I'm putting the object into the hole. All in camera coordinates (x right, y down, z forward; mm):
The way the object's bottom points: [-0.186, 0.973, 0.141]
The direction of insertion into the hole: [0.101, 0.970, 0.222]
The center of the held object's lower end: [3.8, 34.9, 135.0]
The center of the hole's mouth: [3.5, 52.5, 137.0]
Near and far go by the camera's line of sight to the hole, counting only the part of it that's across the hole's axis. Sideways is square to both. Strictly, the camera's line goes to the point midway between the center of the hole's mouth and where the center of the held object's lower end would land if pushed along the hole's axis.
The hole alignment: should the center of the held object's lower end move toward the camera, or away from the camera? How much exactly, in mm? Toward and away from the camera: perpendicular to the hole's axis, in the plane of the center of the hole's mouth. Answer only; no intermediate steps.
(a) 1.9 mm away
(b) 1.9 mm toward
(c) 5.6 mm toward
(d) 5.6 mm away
b
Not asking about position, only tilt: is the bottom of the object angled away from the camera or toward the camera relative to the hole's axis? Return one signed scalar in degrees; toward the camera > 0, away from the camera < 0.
4
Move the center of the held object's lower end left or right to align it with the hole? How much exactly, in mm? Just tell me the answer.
2.1 mm left
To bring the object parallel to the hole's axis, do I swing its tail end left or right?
left
